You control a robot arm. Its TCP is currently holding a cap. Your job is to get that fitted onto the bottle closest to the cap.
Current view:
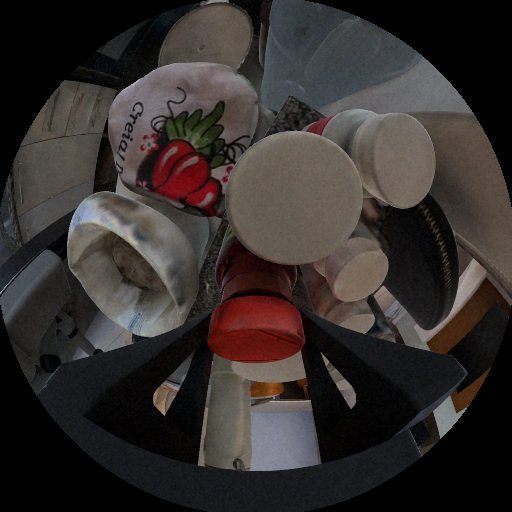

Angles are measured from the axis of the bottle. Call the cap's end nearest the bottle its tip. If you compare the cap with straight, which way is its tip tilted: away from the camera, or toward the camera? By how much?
Toward the camera, 5 degrees

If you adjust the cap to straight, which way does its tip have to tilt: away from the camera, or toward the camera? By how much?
Away from the camera, 5 degrees
